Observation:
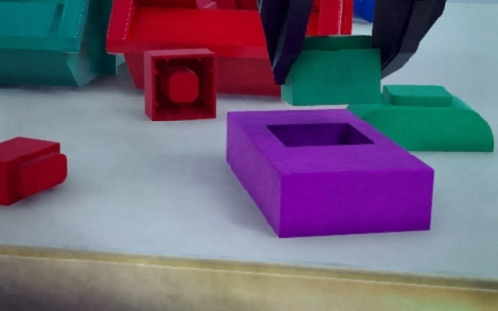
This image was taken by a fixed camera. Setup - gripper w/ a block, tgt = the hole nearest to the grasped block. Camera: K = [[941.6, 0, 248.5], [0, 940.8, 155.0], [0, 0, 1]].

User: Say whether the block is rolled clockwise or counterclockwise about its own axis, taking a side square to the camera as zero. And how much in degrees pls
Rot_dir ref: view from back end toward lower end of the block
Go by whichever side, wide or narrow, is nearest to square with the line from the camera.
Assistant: Counterclockwise, 10 degrees
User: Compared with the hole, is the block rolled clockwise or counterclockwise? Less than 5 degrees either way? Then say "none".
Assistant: Clockwise
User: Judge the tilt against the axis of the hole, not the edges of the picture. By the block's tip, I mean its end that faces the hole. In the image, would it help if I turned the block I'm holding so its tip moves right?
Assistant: No
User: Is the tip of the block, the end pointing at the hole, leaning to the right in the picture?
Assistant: Yes
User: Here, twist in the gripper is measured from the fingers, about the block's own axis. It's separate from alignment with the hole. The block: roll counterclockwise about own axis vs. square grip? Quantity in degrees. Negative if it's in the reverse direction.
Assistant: -6
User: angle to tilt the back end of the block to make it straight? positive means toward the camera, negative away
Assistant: +7°
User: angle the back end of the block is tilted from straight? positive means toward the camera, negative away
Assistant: -7°
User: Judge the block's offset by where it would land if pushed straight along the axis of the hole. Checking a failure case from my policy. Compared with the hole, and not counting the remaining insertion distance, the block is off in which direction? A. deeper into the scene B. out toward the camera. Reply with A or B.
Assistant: A
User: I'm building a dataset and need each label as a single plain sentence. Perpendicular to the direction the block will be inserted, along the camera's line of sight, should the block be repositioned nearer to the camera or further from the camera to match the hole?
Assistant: It should be repositioned nearer to the camera.
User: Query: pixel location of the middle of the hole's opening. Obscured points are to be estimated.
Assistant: (318, 134)
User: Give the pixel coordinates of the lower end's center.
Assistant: (329, 101)
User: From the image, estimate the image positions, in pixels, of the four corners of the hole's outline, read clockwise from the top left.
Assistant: (265, 125), (347, 123), (376, 143), (286, 146)
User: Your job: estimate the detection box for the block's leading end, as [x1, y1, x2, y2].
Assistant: [281, 96, 381, 106]
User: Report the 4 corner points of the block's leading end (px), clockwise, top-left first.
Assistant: (281, 99), (362, 96), (381, 103), (292, 106)
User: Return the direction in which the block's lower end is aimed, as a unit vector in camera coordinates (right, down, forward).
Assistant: [0.03, 0.99, 0.14]
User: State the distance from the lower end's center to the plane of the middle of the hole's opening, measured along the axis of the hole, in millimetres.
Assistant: 10.9 mm
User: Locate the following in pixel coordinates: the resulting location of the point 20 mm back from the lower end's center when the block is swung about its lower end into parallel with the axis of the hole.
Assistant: (331, 45)
